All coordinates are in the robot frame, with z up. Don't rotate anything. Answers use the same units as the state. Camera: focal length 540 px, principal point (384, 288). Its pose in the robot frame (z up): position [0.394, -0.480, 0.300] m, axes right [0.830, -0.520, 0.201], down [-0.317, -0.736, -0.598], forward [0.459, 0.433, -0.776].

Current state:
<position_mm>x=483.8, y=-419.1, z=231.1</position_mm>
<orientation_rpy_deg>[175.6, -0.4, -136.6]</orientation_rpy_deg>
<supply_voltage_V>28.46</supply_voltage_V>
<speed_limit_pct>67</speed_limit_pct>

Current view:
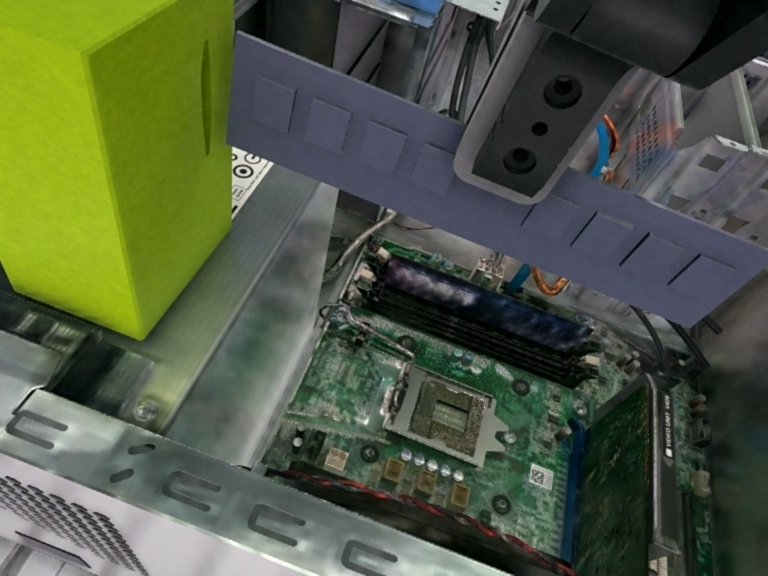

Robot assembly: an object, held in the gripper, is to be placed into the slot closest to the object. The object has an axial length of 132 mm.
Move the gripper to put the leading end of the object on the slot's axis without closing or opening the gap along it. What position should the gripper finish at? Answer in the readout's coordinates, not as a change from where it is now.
x=482.5, y=-420.2, z=226.8

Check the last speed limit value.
67%
